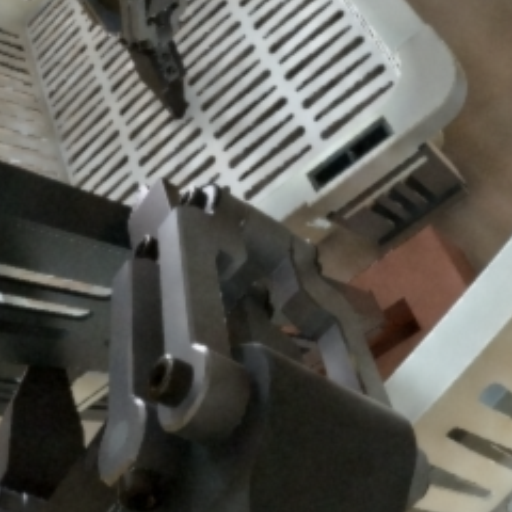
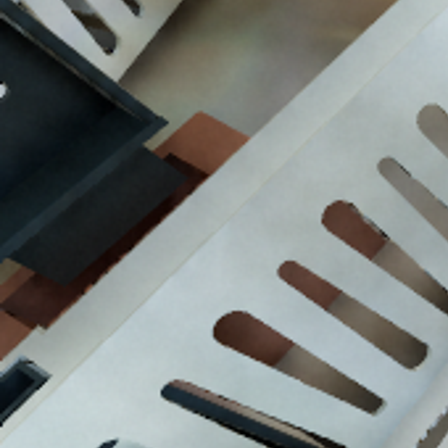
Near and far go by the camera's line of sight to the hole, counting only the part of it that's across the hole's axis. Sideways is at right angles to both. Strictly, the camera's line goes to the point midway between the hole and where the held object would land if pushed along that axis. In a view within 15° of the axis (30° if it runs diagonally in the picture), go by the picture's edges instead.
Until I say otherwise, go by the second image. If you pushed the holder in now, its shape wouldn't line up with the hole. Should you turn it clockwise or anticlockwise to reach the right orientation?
Turn it anticlockwise.
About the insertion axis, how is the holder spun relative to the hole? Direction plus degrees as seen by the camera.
CW 2°
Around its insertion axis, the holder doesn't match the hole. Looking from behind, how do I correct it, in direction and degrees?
Counter-clockwise by 2°
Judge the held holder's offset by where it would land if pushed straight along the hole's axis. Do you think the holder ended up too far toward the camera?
Yes
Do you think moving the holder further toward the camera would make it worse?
Yes
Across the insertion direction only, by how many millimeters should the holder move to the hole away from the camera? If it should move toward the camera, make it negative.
+4.1 mm
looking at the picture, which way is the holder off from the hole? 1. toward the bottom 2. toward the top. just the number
2
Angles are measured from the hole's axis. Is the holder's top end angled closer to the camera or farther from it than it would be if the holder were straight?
It's angled farther from the camera.
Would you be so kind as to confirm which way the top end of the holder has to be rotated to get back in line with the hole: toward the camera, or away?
Toward
